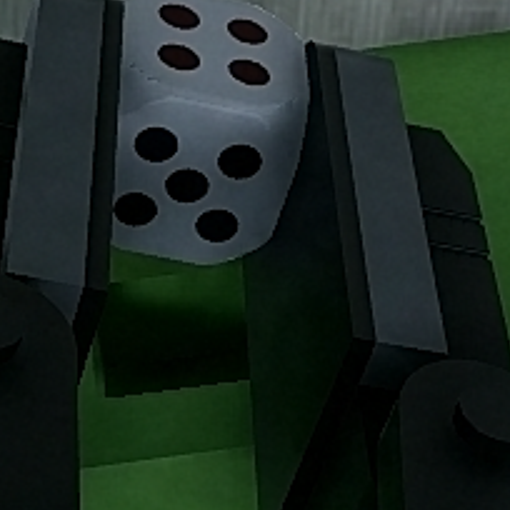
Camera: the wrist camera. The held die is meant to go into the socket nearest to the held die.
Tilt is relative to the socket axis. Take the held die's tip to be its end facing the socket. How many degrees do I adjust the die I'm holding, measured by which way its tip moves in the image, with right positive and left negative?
20.1°

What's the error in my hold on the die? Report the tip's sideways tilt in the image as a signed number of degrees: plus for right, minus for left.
-20.1°

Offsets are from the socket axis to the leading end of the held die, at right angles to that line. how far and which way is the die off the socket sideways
0.8 mm left

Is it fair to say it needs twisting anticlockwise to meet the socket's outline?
Yes

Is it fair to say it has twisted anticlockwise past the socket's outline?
No

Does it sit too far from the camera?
No.

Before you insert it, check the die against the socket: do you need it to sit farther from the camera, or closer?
Farther

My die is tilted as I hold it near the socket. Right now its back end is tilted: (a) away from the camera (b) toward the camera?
b

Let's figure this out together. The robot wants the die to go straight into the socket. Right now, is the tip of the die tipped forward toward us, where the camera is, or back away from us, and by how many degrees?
Back away from us, 6.7 degrees.
